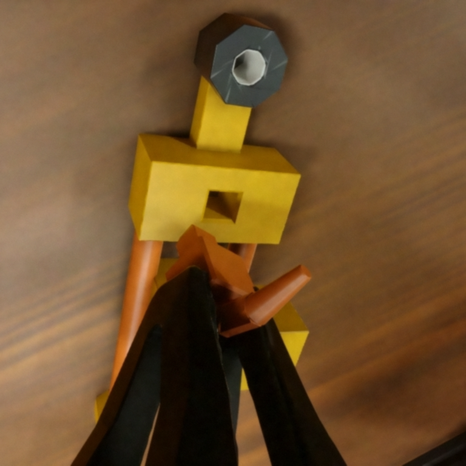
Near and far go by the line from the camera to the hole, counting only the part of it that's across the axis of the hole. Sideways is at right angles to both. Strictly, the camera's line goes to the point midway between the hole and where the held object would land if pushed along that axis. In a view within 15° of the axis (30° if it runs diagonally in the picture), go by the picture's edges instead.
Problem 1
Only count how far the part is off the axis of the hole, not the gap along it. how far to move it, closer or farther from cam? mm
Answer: closer, 1 mm
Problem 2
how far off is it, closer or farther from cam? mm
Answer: farther, 1 mm
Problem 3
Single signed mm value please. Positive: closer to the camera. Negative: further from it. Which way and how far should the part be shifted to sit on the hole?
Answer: 1
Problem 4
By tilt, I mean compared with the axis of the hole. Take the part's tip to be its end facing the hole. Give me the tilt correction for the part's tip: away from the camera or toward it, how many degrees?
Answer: Away from the camera, 3°
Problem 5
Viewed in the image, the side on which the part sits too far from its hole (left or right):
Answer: Left
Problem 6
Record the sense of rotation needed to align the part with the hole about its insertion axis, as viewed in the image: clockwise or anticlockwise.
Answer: anticlockwise
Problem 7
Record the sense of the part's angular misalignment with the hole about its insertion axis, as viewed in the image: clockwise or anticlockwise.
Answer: clockwise
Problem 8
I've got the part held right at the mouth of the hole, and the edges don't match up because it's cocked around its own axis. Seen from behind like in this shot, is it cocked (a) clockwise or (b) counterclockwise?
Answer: a
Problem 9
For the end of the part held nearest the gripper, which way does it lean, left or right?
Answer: left
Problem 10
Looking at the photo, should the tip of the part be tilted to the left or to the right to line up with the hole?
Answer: To the left.
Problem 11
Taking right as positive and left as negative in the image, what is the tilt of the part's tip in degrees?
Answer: 5°
